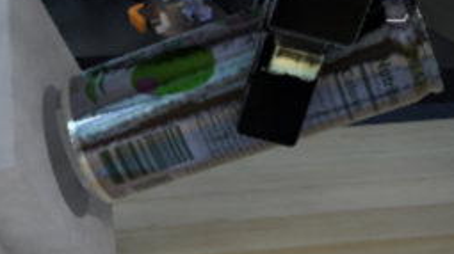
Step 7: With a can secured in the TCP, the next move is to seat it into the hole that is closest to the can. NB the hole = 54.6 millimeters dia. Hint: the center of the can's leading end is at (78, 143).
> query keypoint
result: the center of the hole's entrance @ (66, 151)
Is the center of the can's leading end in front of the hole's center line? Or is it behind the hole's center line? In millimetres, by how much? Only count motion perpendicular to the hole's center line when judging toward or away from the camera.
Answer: Unclear from this view: somewhere between 3.0 mm in front and 9.0 mm behind. I'd look again from closer, or from another side.

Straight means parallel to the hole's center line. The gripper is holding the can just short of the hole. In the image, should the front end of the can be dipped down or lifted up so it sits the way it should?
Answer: up

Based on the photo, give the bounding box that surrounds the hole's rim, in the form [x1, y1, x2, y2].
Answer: [42, 85, 89, 218]

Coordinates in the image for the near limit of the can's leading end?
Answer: (62, 147)

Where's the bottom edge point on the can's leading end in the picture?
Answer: (97, 198)

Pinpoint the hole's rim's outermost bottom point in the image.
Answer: (83, 217)

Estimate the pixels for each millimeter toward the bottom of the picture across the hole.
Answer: 2.5

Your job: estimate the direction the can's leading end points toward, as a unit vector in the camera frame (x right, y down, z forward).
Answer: [-0.90, 0.32, 0.30]

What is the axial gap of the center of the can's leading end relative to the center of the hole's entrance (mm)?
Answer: 4.8

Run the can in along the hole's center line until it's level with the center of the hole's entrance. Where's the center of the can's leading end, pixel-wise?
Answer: (67, 146)

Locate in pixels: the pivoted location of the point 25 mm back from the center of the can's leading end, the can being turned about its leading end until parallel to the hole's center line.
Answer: (138, 128)

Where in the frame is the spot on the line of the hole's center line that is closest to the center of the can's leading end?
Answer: (78, 148)
